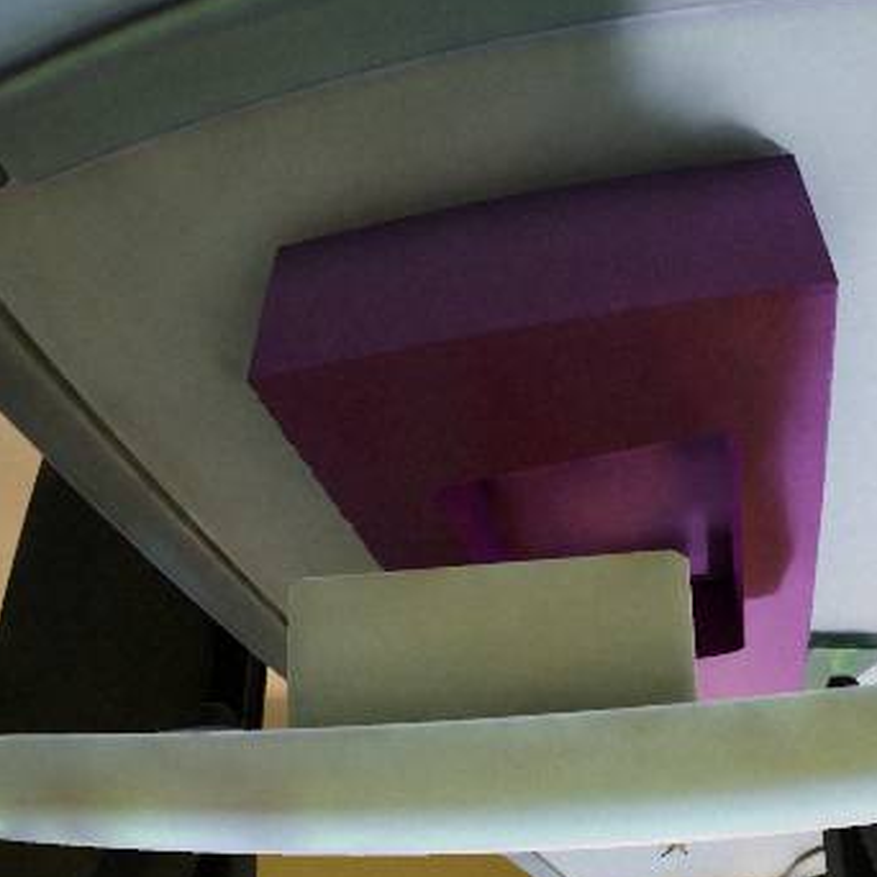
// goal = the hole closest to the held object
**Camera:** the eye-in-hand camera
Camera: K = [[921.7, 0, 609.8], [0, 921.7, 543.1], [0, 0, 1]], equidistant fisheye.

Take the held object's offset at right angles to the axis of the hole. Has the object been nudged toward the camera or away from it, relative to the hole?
Toward it

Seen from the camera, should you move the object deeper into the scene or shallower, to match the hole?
Deeper

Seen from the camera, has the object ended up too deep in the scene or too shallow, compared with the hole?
Too shallow

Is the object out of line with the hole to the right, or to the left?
left

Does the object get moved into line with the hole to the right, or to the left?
right

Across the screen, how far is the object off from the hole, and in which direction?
12.9 mm to the left

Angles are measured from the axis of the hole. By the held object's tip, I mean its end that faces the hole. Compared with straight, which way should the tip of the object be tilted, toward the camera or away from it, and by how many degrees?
Away from the camera, 12°

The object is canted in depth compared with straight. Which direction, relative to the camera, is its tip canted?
Toward the camera

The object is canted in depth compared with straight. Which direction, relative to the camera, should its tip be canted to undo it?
Away from the camera
